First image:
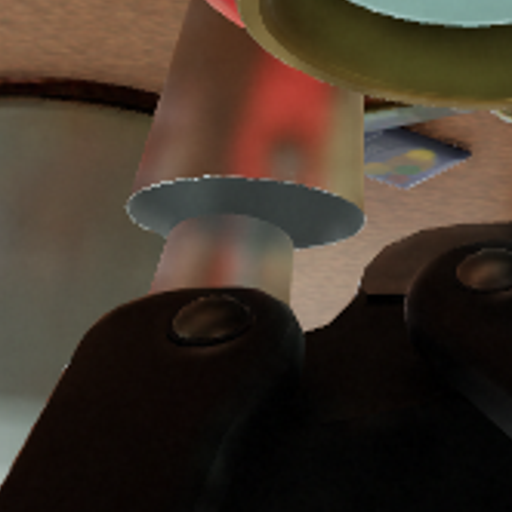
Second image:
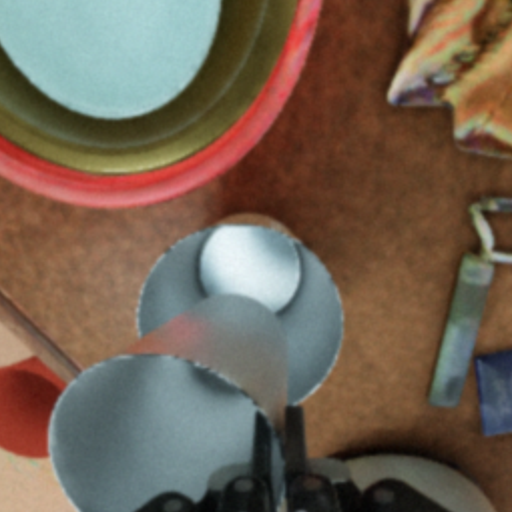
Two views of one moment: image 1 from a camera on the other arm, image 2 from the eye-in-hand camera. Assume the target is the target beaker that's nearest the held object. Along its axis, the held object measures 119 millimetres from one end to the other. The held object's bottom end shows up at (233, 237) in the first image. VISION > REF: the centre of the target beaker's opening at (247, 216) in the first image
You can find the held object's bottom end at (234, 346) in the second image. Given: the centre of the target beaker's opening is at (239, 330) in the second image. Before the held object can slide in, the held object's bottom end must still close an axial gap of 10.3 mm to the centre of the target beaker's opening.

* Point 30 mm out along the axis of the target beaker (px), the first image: (238, 277)
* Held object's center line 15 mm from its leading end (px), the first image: (227, 266)
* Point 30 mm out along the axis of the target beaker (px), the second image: (236, 352)
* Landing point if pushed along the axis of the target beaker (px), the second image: (235, 338)
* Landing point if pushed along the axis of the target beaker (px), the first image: (236, 216)
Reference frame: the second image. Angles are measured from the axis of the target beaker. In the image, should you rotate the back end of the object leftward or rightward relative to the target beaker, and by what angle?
Rightward, 8°
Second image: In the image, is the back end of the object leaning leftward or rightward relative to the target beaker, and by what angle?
Leftward, 8°
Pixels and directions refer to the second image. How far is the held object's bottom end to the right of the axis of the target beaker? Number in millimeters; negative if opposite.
-2
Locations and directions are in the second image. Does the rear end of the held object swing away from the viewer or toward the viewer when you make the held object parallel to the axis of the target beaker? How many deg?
1° away
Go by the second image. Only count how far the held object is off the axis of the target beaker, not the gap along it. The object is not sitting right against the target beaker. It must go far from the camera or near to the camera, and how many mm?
Near to the camera, by 5 mm.
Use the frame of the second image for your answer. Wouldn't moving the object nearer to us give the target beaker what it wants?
Yes
